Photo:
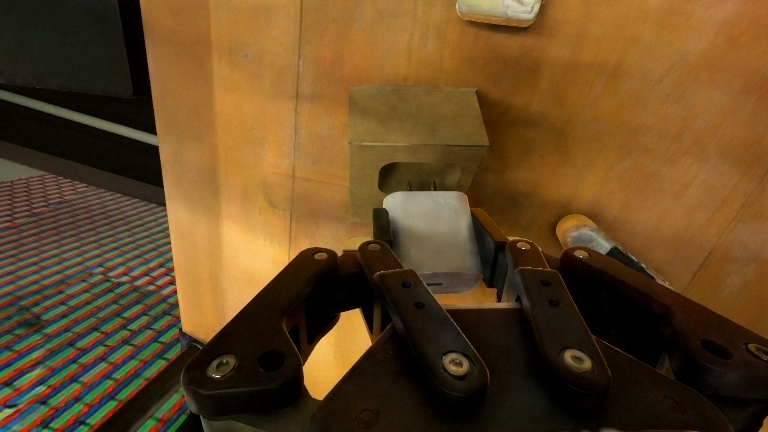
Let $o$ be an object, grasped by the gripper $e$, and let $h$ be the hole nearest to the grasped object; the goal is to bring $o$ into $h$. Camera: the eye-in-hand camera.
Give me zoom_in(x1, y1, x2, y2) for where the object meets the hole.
zoom_in(300, 140, 510, 350)
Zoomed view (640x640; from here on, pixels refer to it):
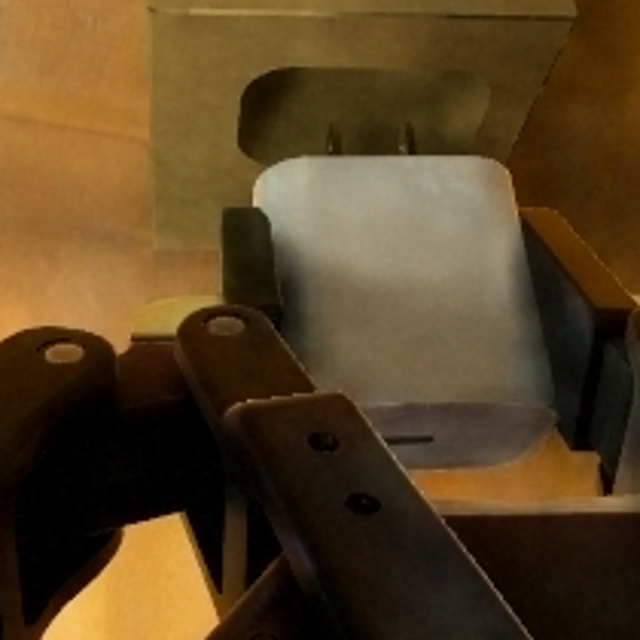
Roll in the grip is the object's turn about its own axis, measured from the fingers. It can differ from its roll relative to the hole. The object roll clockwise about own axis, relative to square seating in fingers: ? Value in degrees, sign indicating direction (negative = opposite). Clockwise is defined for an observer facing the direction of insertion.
-1
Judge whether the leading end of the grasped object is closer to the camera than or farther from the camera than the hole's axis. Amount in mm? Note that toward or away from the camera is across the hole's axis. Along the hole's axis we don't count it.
closer, 0.4 mm
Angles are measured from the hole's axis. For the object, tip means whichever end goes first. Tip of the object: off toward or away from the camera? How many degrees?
Away, 2°
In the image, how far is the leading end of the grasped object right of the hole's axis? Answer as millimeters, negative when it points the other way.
+1.2
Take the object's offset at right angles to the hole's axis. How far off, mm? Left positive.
-1.2 mm
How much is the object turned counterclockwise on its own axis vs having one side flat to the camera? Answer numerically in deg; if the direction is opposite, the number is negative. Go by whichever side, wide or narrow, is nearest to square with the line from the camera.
-12
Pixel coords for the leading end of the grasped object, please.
[368, 127]
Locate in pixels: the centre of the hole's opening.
[360, 121]
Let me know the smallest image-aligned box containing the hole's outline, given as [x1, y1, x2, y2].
[237, 67, 490, 167]
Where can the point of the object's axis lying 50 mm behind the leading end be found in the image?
[400, 391]
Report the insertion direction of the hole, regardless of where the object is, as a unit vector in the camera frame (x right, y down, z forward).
[-0.04, -0.86, 0.51]
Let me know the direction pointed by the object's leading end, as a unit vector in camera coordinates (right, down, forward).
[-0.04, -0.84, 0.54]
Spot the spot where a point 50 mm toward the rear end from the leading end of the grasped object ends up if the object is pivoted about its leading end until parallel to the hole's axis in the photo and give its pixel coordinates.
[400, 395]
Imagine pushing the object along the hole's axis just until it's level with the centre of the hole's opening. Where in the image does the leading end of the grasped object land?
[367, 118]
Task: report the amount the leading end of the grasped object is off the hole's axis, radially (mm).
1.2 mm
